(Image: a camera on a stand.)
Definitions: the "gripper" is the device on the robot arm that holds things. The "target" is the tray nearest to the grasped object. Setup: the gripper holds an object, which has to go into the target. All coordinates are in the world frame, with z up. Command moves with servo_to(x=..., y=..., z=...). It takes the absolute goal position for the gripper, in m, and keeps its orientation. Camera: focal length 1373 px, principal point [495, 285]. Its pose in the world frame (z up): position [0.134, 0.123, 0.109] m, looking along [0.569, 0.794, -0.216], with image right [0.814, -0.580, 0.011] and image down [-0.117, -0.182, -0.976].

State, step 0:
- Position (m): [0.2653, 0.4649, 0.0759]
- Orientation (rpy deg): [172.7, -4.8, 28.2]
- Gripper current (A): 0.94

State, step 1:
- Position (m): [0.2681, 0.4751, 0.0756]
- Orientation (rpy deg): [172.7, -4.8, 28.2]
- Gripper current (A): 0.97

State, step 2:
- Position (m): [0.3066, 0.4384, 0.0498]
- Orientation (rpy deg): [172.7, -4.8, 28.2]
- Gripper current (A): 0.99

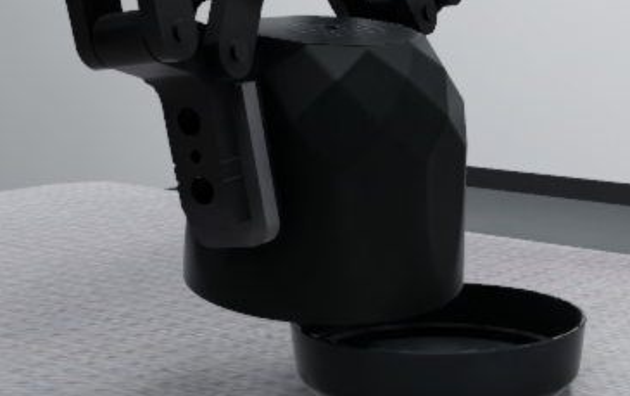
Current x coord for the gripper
0.3066 m
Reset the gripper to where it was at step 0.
servo_to(x=0.2653, y=0.4649, z=0.0759)
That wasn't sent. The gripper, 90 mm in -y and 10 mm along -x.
servo_to(x=0.2966, y=0.3484, z=0.0498)
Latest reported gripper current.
0.99 A
